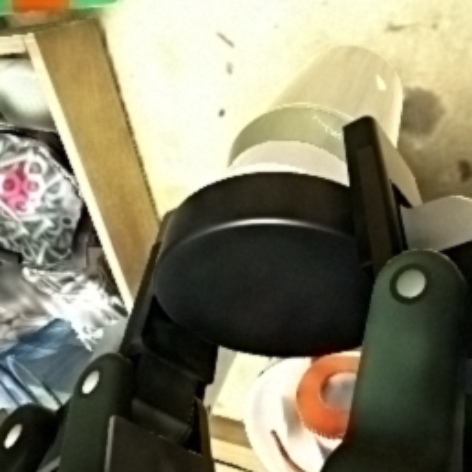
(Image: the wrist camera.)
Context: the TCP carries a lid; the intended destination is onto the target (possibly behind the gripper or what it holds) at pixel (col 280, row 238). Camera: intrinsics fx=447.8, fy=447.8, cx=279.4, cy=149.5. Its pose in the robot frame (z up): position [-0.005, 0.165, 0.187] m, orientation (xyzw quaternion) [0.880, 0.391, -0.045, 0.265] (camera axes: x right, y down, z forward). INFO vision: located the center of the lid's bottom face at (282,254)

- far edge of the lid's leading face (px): (250,309)
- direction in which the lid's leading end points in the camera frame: [0.06, -0.66, 0.75]
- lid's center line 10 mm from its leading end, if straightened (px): (267,286)
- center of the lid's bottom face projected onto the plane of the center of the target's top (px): (293,229)
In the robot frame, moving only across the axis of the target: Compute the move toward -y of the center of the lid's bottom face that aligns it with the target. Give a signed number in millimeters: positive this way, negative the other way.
4.6
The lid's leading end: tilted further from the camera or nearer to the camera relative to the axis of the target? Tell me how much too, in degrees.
nearer, 10 degrees
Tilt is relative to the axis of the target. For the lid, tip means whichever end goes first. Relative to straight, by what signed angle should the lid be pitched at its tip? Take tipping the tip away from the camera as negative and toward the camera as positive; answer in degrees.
-10°
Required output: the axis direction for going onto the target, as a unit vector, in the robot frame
[0.00, 0.00, -1.00]
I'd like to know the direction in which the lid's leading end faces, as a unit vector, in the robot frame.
[-0.33, 0.02, -0.94]
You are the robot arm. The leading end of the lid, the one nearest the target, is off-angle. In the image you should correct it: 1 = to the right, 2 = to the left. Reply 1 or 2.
1
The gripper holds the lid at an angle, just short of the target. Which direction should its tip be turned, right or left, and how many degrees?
Right, 17 degrees
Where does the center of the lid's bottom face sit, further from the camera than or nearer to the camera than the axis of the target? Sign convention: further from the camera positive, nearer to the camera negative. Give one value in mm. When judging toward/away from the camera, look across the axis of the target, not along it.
-4.2
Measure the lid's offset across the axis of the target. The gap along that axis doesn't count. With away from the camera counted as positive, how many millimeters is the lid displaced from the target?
-4.2 mm
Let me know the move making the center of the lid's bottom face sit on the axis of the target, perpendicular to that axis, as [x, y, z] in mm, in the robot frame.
[0.1, -4.6, 0.0]
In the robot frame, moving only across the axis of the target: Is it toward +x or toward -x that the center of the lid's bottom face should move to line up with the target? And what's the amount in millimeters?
+x, 0.1 mm
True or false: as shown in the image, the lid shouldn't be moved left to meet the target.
False
